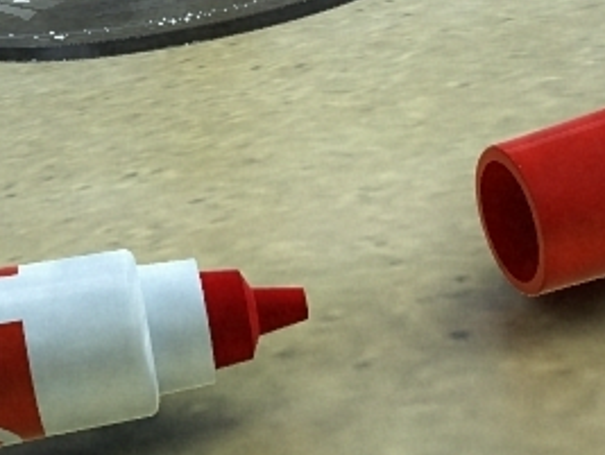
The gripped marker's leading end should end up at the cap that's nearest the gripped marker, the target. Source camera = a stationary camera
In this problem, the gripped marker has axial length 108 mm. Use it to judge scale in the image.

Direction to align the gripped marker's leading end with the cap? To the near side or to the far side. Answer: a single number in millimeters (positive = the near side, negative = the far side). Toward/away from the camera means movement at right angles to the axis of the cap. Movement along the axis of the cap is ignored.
-2.5
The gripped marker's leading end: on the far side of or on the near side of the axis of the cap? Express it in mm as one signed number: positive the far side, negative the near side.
-2.5
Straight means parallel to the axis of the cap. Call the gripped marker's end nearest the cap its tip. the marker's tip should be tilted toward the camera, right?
no
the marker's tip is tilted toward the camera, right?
yes
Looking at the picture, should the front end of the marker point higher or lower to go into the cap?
higher
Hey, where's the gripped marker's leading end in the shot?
(305, 303)
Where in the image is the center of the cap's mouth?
(508, 221)
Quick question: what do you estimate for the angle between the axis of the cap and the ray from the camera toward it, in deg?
68°
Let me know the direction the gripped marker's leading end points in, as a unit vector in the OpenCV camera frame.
[0.97, -0.16, 0.17]
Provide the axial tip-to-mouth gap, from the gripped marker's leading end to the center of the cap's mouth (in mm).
24.1 mm
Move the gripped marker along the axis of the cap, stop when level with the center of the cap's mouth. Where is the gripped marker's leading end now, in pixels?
(523, 236)
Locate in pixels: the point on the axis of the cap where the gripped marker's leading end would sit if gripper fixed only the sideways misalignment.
(294, 286)
